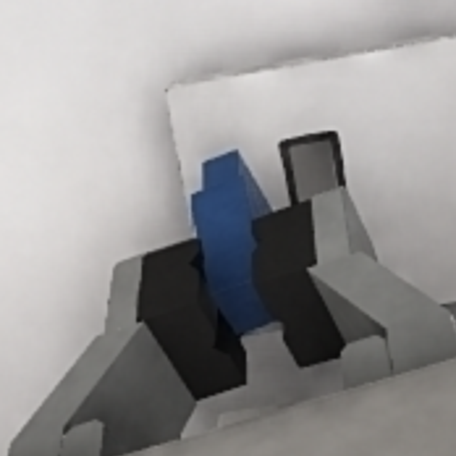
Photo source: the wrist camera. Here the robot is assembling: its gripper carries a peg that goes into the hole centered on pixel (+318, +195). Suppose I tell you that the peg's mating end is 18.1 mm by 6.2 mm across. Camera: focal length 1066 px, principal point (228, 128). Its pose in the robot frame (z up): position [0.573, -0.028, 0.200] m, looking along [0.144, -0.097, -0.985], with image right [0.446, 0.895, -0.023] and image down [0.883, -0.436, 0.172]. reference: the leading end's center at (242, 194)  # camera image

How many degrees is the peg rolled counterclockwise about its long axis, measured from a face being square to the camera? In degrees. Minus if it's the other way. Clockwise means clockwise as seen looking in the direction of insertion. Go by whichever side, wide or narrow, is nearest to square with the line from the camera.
22

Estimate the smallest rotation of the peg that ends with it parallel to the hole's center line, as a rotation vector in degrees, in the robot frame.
[-9, -25, 0]

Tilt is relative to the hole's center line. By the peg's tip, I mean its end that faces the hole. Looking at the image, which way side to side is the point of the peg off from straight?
Left

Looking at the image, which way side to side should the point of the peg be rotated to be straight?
Right

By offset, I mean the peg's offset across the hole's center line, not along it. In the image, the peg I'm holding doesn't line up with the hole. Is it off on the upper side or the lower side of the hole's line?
upper

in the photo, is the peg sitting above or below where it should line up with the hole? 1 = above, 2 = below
1

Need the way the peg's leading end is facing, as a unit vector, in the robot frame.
[-0.42, 0.15, -0.89]

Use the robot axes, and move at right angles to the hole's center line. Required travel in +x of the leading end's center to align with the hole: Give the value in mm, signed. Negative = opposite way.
8.8

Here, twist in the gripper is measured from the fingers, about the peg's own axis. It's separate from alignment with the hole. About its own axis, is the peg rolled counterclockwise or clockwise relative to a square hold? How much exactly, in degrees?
Counterclockwise, 1°

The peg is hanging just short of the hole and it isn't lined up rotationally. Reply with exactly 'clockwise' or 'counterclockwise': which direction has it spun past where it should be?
counterclockwise

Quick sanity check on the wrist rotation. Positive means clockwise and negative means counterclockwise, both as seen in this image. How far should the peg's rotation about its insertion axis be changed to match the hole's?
15°

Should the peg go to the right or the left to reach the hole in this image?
The right

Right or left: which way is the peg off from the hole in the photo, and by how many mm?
Left, 13.3 mm

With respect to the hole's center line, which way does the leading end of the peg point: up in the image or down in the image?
Up

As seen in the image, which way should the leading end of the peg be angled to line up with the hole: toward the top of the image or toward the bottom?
bottom

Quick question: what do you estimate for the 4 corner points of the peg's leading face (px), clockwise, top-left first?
(202, 162), (237, 148), (281, 224), (248, 237)

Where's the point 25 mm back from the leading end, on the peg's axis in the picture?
(249, 304)

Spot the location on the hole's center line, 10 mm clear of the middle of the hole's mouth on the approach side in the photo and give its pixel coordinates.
(322, 209)

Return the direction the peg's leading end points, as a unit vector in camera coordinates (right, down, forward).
[-0.03, -0.60, 0.80]

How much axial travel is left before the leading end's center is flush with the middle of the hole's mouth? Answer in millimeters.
Can't tell exactly when looking along the axis: about 1 to 21 mm. A look from the side would help.

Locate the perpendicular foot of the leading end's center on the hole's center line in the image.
(323, 213)

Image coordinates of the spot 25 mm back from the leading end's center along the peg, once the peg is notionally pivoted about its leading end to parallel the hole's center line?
(241, 235)

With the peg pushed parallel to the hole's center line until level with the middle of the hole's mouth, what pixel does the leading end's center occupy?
(243, 177)
